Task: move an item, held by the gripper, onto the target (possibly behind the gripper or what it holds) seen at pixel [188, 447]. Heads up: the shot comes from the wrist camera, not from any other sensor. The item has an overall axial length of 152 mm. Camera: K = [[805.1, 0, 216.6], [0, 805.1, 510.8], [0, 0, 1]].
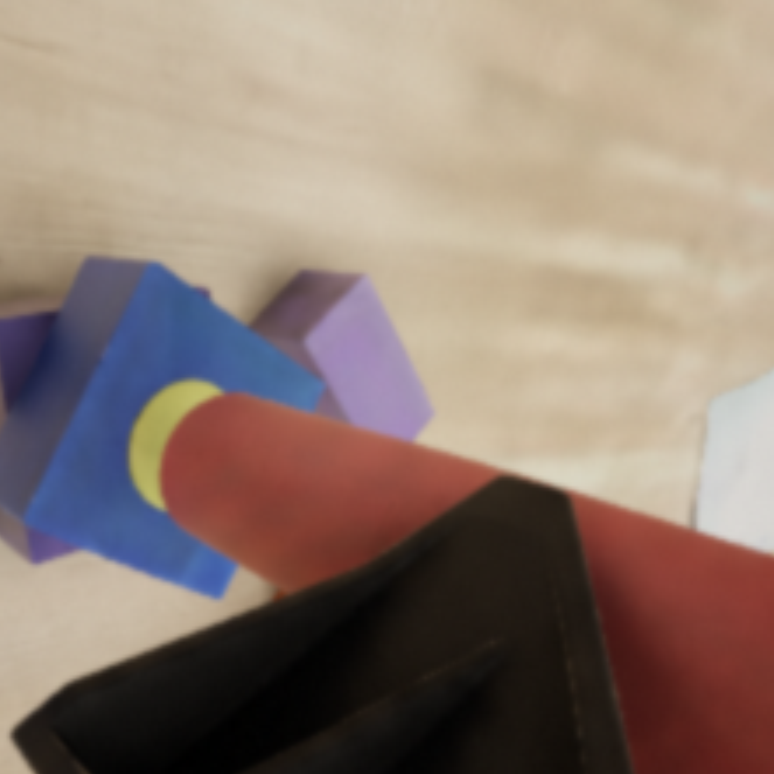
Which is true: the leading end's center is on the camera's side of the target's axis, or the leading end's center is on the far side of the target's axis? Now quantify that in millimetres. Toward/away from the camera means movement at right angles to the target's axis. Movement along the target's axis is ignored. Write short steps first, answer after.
Leading end at x=226, y=466, target at x=188, y=447
Gap along the axis ≈ 32.6 mm
Pushed straight on, it lands at x=158, y=438
Its miss has a component of 31.5 px towards the camera
Scale that way ≈ 2.92 px/mm
Offset = 31.5 / 2.92 = 10.8 mm
Answer: 10.8 mm to the camera's side
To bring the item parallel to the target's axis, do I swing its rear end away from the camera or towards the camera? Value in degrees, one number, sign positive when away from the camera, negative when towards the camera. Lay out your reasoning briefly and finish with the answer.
Leading end at x=226, y=466
50 mm back along its center line: x=362, y=530
If it were straight, that would be at x=374, y=527
The difference has a component of 8.8 px towards the camera
At about 3.3 px/mm, that's 8.8 / 3.3 = 2.7 mm
Its rear end leans asin(2.7 / 50) = 3° that way, so its leading end points away from the camera
Answer: 3
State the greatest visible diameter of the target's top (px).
135
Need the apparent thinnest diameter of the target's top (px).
108
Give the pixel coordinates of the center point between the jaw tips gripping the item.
x=560, y=575
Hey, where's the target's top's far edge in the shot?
x=236, y=467
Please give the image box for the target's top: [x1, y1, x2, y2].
[129, 380, 241, 512]
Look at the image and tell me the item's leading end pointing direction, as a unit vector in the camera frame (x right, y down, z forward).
[-0.52, -0.29, 0.80]
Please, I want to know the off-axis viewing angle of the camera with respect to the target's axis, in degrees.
36
